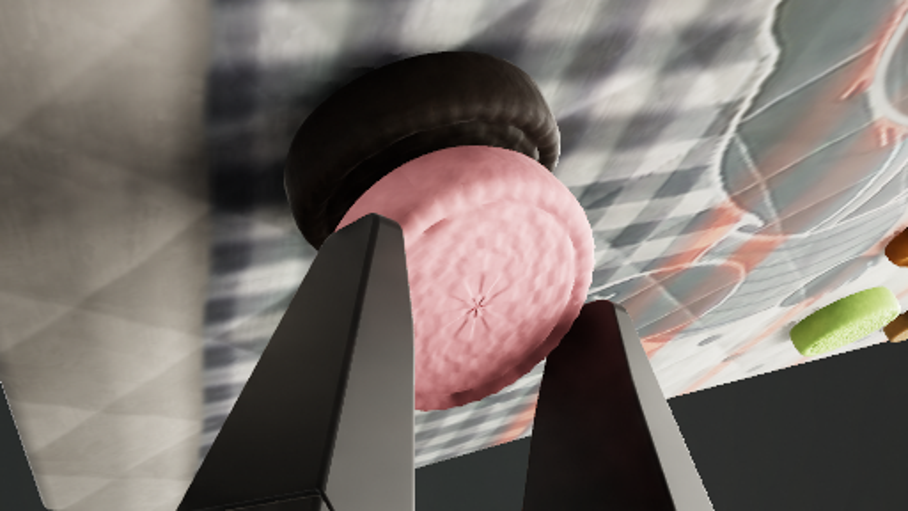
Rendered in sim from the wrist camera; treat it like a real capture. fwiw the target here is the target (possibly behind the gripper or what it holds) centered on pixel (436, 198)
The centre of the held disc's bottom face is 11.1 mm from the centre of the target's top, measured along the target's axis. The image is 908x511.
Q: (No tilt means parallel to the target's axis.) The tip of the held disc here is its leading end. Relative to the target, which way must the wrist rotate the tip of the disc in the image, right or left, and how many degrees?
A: Right, 11.7 degrees

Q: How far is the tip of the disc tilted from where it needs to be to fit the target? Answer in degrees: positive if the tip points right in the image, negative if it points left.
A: -11.7°

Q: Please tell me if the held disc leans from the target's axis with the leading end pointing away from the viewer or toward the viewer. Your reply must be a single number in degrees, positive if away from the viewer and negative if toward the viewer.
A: 23.1
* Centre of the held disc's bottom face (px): (445, 266)
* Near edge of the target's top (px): (408, 123)
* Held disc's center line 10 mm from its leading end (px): (476, 306)
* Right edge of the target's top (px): (563, 150)
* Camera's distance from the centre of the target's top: 12.2 cm
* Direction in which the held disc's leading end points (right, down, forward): [-0.42, -0.53, 0.73]
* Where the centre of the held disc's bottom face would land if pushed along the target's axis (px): (422, 203)
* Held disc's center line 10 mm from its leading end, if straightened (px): (468, 327)
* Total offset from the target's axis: 2.2 mm
